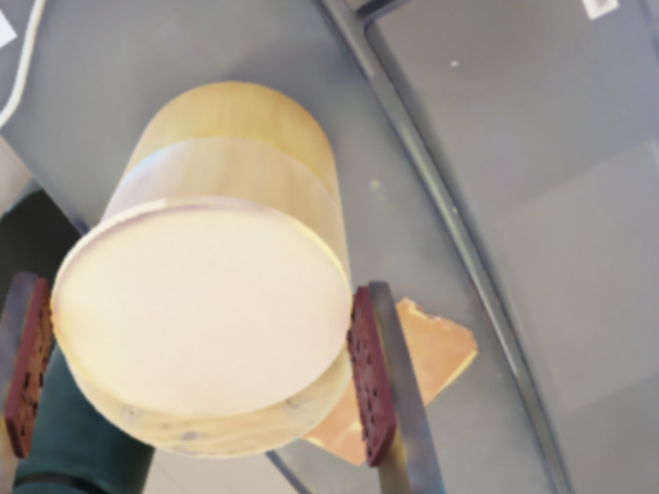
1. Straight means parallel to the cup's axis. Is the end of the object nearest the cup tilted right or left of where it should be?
left

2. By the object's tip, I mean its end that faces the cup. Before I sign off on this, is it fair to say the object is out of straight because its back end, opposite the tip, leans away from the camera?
Yes

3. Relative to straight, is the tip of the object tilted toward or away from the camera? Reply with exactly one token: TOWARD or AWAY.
TOWARD

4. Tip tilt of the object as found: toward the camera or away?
As found, the tip is tilted 6° toward the camera.

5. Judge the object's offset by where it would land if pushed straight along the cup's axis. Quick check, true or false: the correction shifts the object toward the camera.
False
